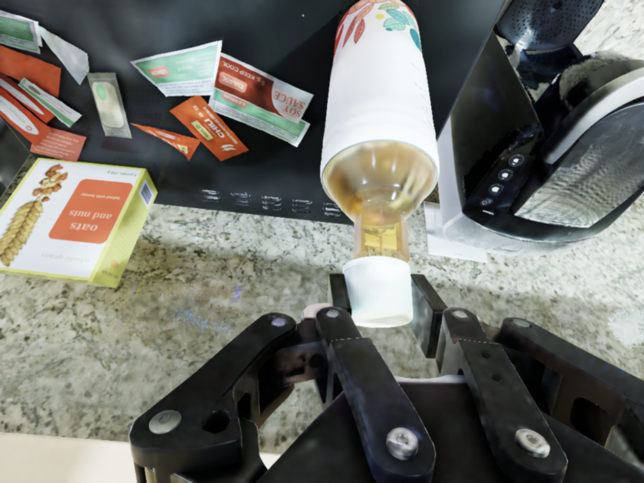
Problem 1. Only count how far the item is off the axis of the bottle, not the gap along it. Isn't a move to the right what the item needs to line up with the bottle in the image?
Yes
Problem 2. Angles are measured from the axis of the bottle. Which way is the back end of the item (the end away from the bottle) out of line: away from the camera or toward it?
Away from the camera
